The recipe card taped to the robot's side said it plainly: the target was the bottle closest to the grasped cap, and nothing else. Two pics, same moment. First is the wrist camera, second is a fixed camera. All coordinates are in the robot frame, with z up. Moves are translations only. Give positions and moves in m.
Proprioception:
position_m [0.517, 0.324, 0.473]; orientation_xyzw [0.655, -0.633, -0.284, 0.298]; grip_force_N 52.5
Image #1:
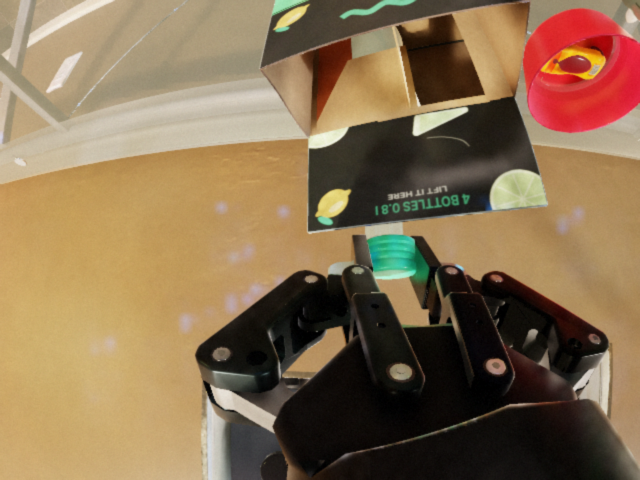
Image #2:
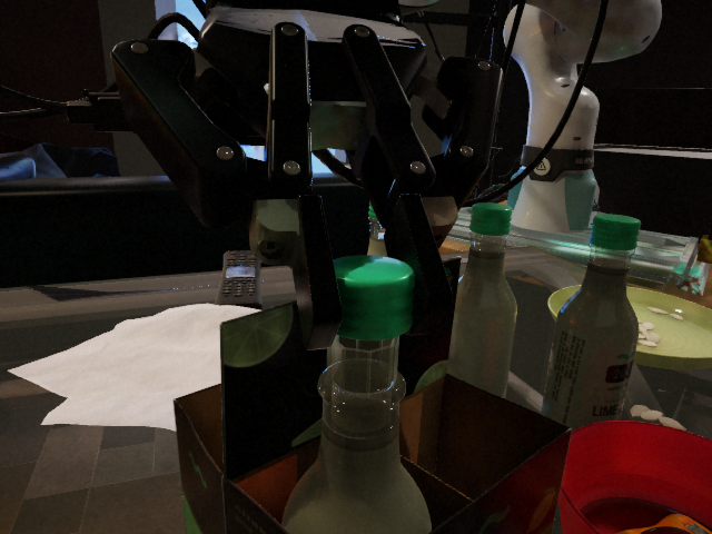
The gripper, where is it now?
[0.517, 0.324, 0.473]
